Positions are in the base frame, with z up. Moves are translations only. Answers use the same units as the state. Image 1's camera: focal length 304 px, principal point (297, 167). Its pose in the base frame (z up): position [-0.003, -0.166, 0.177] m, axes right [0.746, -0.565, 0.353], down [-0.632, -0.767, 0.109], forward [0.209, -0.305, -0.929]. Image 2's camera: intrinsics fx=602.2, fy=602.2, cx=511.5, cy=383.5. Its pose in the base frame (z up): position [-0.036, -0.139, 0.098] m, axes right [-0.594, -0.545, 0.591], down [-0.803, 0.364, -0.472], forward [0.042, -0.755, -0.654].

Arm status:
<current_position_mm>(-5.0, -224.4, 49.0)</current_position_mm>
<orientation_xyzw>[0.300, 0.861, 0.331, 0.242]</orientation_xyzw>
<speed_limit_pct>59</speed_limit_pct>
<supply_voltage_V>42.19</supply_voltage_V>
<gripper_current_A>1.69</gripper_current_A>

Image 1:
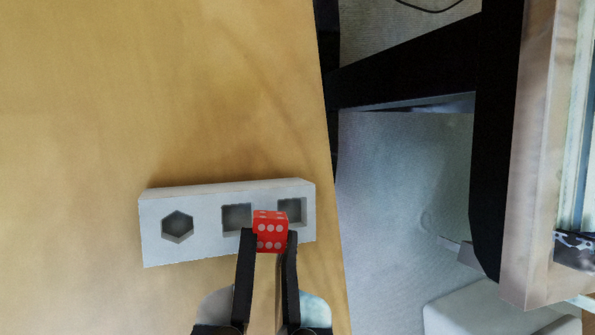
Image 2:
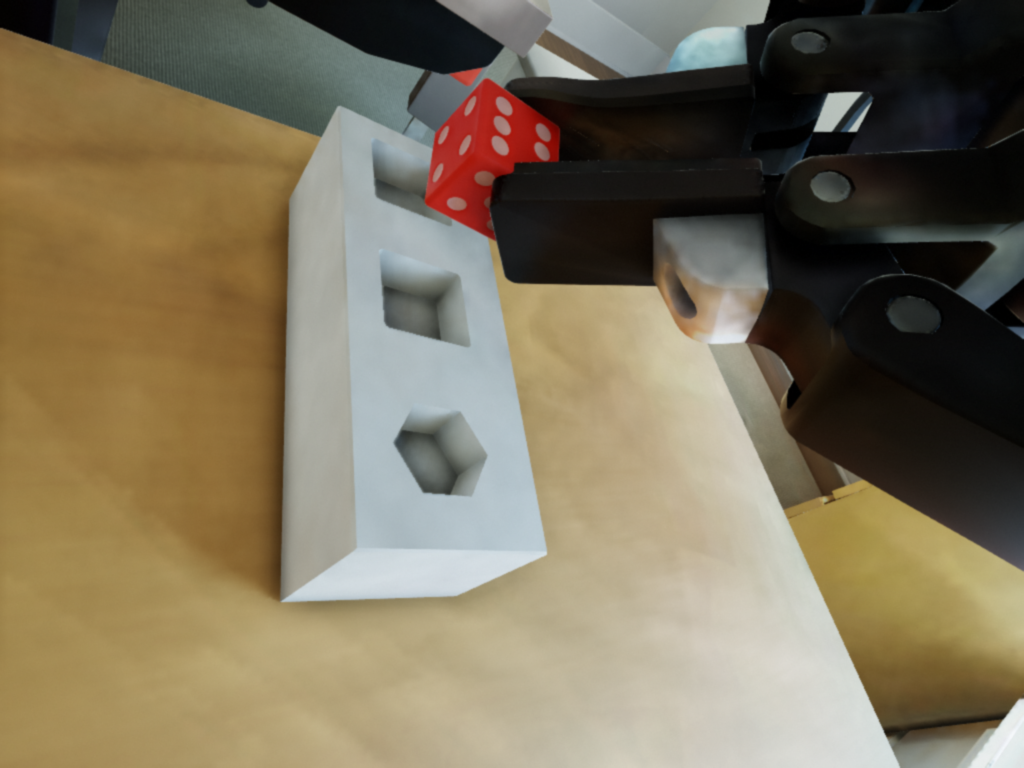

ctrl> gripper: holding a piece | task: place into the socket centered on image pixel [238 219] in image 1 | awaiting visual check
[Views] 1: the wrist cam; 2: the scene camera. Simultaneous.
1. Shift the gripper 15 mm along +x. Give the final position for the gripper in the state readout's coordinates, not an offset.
(10.0, -224.4, 49.0)
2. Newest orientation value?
[0.300, 0.861, 0.331, 0.242]
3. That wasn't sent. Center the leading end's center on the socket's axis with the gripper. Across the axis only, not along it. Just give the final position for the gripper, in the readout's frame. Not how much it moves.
(-14.1, -218.2, 49.0)
